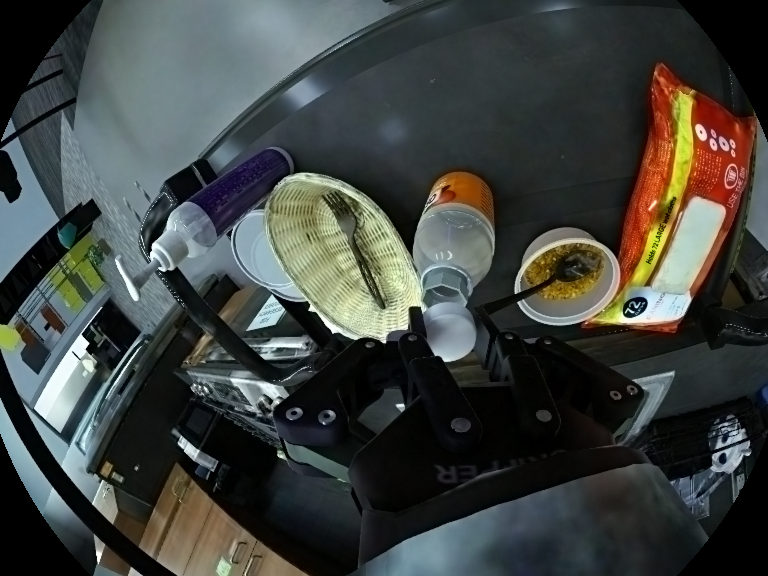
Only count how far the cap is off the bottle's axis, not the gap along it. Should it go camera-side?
Yes.

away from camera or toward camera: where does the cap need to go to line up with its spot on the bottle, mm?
toward camera, 10.0 mm

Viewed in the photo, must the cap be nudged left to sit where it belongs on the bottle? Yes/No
Yes

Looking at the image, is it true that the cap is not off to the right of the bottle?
No

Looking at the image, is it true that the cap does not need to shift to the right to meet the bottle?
Yes

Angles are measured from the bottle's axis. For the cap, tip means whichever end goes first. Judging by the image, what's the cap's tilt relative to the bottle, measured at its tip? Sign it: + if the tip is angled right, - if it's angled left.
-11°

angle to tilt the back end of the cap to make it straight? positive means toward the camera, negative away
-17°

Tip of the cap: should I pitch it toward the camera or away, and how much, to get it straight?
Toward, 17°

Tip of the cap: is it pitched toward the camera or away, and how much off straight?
Away, 17°
